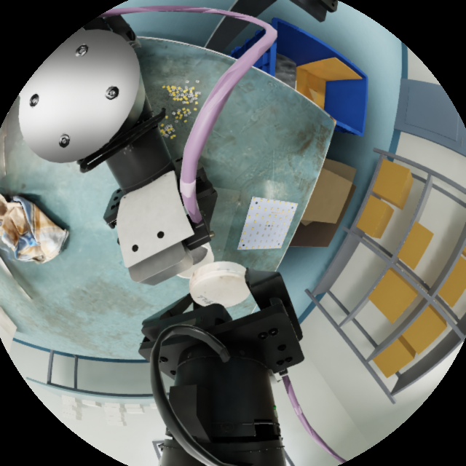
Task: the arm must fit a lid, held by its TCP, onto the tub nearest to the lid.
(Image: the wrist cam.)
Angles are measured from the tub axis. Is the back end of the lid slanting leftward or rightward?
It slants leftward.

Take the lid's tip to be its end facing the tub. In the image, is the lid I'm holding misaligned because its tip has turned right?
Yes

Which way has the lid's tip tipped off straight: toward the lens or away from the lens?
Toward the lens, by 3°.

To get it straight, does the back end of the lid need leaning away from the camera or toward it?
Toward the camera

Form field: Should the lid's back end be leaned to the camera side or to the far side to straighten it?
The back end should be leaned 3° to the camera side.

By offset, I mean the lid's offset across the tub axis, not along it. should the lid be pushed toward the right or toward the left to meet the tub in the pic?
toward the left
